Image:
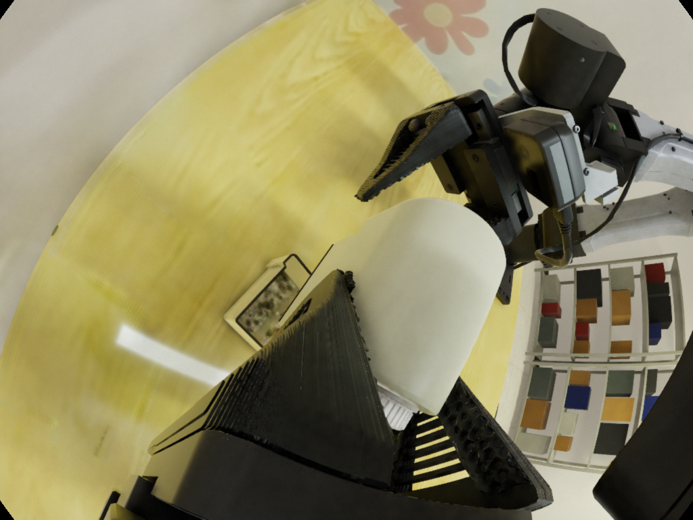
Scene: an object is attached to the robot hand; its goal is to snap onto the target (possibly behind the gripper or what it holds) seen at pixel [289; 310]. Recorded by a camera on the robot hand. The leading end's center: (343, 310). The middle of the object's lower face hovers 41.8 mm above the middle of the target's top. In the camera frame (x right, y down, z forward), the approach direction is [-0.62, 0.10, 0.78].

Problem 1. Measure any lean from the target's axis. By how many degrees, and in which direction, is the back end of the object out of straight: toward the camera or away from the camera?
13°, toward the camera
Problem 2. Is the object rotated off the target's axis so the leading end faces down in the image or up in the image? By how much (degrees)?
1° up
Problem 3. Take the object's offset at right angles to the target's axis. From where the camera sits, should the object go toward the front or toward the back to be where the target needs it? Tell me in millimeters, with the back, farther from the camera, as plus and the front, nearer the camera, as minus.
-9 mm
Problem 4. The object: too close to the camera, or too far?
Too far
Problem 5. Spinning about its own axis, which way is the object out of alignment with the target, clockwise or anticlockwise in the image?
It's out anticlockwise.
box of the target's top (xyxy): [230, 250, 338, 370]
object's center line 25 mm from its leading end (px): (367, 312)
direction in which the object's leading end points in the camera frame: [-0.42, 0.12, 0.90]
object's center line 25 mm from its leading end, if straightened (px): (378, 312)
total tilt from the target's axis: 13°
